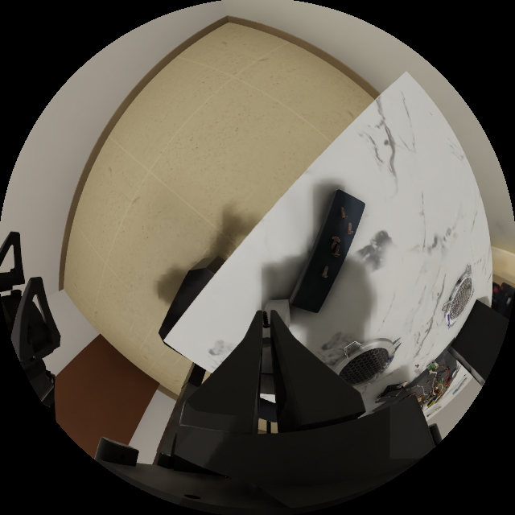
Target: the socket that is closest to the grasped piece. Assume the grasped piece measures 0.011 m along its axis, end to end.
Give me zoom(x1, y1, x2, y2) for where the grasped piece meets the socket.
zoom(220, 290, 320, 390)
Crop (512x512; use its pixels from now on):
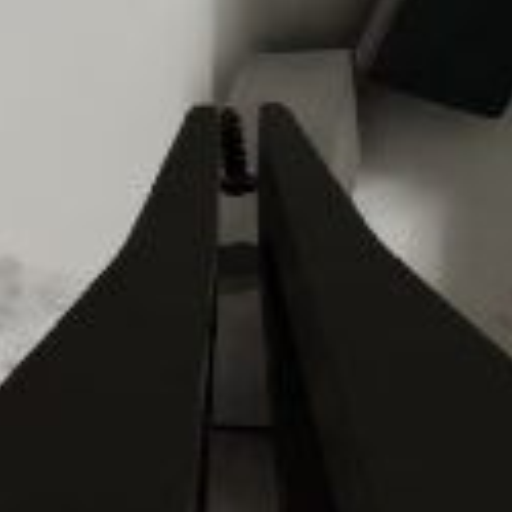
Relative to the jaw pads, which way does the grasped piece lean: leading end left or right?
Right
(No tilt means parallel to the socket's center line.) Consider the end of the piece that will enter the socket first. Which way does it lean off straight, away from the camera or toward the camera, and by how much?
Toward the camera, 20°
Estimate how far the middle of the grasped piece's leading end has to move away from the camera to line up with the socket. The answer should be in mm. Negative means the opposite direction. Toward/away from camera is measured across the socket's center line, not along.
7
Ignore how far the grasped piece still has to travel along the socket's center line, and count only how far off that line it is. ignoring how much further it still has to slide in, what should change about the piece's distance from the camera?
make it farther
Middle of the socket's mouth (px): (231, 267)
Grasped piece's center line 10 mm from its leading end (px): (228, 117)
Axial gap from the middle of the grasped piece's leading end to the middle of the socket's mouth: 19 mm
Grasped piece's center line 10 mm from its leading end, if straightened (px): (229, 128)
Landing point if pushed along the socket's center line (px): (256, 297)
